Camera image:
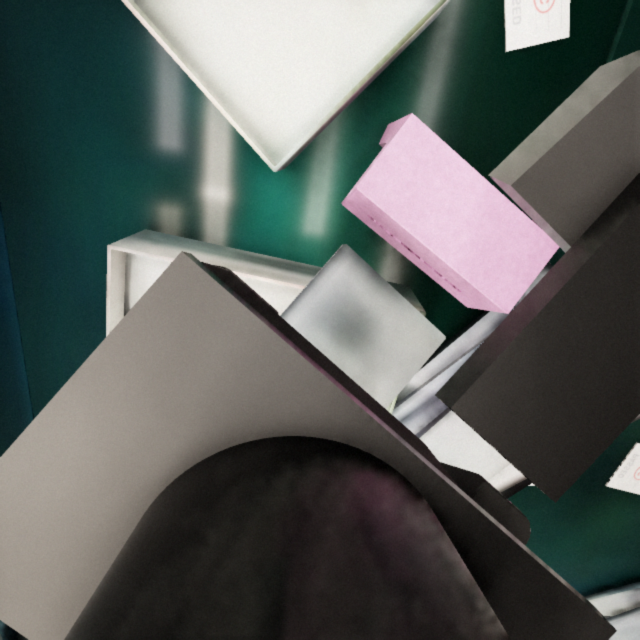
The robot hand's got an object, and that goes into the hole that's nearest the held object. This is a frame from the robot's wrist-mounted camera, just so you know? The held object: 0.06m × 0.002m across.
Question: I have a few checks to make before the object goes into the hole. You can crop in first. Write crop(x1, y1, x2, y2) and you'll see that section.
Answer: crop(290, 80, 610, 400)
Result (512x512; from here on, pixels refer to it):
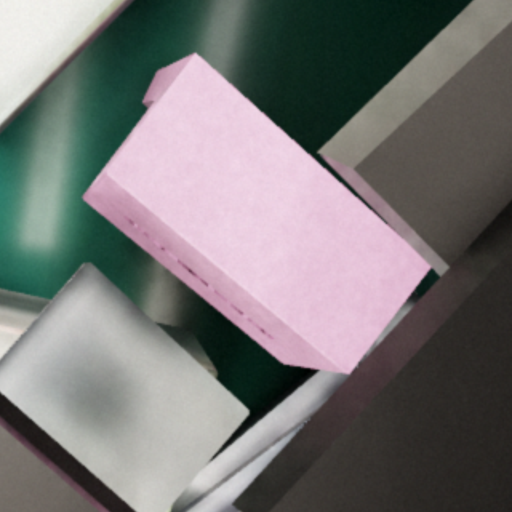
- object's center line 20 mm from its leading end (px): (120, 394)
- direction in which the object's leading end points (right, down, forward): [0.66, -0.75, 0.04]
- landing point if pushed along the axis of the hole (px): (226, 264)

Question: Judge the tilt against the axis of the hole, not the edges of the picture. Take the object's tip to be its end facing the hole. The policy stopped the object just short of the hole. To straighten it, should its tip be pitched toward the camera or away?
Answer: Its tip should be pitched toward the camera.
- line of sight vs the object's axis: 78 degrees
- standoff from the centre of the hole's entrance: 24 mm
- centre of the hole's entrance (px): (199, 278)
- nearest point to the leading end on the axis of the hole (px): (151, 342)

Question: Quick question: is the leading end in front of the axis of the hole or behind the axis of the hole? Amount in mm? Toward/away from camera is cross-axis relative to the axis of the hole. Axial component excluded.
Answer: 28 mm in front

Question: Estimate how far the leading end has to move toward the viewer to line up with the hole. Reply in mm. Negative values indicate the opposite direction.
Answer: -28
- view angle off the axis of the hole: 75 degrees
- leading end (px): (170, 337)

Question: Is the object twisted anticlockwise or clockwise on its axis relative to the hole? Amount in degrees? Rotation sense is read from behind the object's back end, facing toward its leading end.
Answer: 1 degree anticlockwise
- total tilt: 5 degrees
